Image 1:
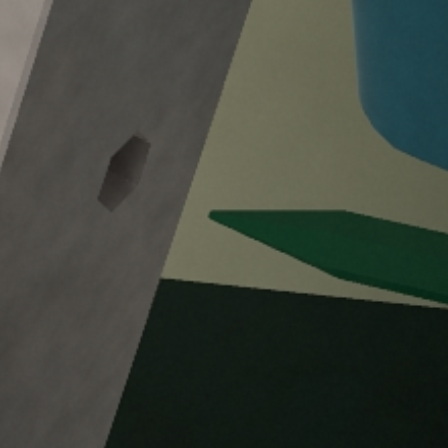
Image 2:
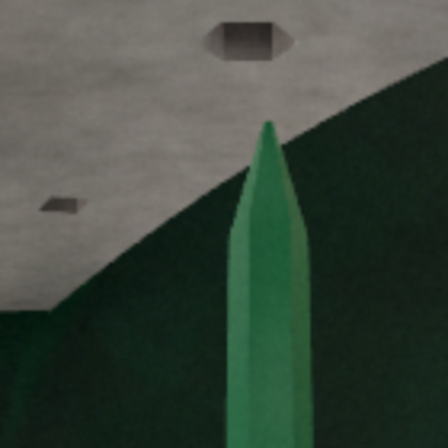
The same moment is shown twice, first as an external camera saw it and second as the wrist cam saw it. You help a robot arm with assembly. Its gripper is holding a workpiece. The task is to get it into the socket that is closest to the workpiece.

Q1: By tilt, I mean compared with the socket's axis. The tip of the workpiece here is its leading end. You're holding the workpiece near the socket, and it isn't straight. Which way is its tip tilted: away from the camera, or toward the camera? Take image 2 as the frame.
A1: away
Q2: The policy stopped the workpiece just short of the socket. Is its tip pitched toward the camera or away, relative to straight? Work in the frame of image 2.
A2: Its tip is pitched away from the camera.
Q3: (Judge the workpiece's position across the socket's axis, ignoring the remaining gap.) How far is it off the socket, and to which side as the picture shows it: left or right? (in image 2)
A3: 2.0 mm to the right
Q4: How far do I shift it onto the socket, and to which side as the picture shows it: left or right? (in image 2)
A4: 2.0 mm to the left
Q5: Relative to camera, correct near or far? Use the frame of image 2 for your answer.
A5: Near
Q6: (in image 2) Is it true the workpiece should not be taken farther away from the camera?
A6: Yes
